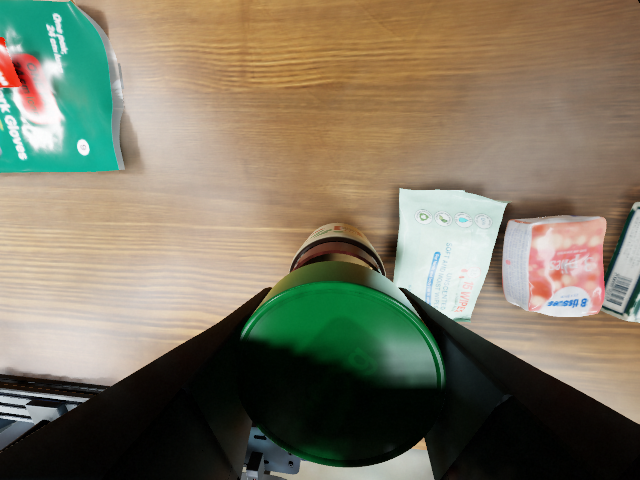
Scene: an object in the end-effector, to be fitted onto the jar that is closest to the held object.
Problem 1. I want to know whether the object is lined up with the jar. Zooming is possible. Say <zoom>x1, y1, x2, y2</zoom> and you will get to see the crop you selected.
<zoom>230, 190, 470, 430</zoom>
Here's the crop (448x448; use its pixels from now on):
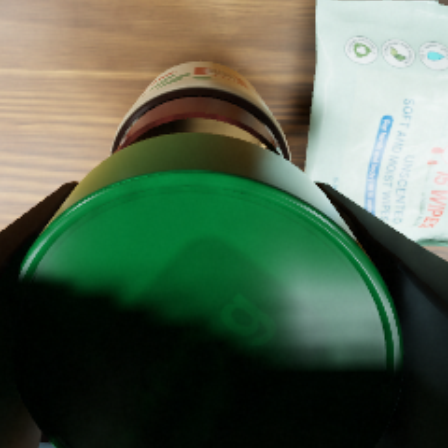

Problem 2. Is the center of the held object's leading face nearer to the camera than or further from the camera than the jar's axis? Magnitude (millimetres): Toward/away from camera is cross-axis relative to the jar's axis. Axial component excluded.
0.2 mm further

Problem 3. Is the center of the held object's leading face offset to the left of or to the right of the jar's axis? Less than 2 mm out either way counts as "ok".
ok

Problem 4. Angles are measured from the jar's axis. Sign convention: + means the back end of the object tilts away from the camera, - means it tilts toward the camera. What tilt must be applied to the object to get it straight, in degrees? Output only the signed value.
+4

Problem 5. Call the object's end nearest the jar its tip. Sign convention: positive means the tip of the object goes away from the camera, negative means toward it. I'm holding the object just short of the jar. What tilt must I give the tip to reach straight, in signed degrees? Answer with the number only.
-4
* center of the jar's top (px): (196,205)
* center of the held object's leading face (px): (196,277)
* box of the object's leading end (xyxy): [50, 132, 352, 404]
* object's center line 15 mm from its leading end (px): (194,333)
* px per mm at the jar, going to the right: 3.3
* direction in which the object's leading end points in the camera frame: [0.10, -0.16, 0.98]
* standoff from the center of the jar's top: 29.5 mm
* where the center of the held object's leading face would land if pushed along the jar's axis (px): (198,206)
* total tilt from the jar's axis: 4°
